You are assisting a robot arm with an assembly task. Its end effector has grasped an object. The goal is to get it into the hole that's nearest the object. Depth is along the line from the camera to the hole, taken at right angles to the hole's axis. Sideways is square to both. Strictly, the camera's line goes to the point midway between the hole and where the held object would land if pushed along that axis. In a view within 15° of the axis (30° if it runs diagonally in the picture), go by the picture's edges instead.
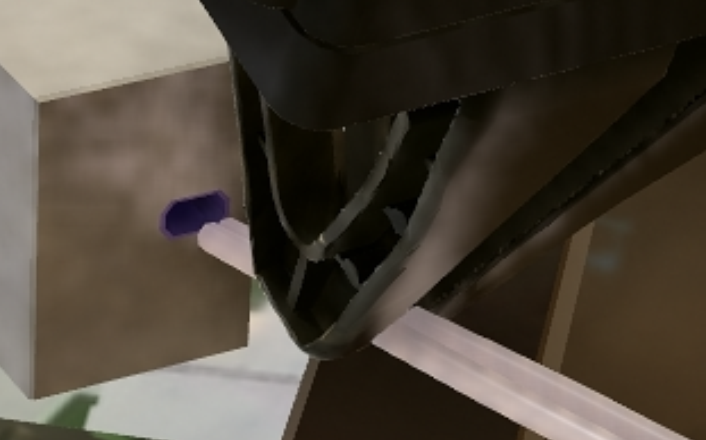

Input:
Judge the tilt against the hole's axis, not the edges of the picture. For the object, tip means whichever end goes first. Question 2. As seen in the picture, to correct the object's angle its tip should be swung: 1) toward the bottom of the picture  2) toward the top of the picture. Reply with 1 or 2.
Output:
2

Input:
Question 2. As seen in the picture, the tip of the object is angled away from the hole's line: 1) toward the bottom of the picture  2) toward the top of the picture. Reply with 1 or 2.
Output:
1

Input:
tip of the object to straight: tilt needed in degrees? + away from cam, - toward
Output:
-8°

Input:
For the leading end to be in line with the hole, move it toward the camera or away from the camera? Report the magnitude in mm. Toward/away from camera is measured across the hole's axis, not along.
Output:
3.4 mm toward

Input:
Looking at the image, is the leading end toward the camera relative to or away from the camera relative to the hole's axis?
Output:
Away

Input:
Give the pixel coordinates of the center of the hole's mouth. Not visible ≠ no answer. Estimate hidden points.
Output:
x=195, y=214

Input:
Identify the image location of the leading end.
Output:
x=218, y=234

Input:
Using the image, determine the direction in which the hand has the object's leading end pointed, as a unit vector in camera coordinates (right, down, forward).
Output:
[-0.47, -0.23, 0.85]

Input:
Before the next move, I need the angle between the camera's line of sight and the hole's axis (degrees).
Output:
41

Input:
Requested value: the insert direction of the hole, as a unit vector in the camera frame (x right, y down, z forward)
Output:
[-0.45, -0.44, 0.78]

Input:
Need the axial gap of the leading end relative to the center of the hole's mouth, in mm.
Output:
0.8

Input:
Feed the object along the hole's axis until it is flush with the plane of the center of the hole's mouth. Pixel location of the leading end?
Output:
x=214, y=230
